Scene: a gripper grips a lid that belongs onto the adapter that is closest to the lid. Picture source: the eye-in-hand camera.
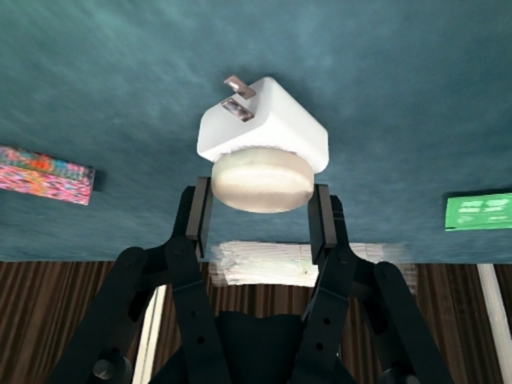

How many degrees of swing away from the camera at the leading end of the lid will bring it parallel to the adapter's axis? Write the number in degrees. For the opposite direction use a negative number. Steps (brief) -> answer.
Leading end at (262,175)
10 mm back along its center line: (261,191)
If it were straight, that would be at (261,192)
The difference has a component of 0.3 px towards the camera
At about 0.72 px/mm, that's 0.3 / 0.72 = 0.4 mm
Its tail end leans asin(0.4 / 10) = 2° that way, so its leading end points away from the camera
=> -2
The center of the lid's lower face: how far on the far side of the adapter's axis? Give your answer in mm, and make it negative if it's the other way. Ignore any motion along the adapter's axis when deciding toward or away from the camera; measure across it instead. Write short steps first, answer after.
Leading end at (262,175), adapter at (263,164)
Gap along the axis ≈ 2.1 mm
Pushed straight on, it lands at (262,172)
Its miss has a component of 7.7 px away from the camera
Scale that way ≈ 0.85 px/mm
Offset = 7.7 / 0.85 = 9.1 mm
=> 9.1
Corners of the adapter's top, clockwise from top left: (197,156), (265,126), (325,171), (261,189)
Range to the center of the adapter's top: 16.0 cm
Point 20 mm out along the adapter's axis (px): (261,199)
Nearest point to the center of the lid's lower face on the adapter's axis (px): (262,167)
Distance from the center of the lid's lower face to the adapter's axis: 9.0 mm
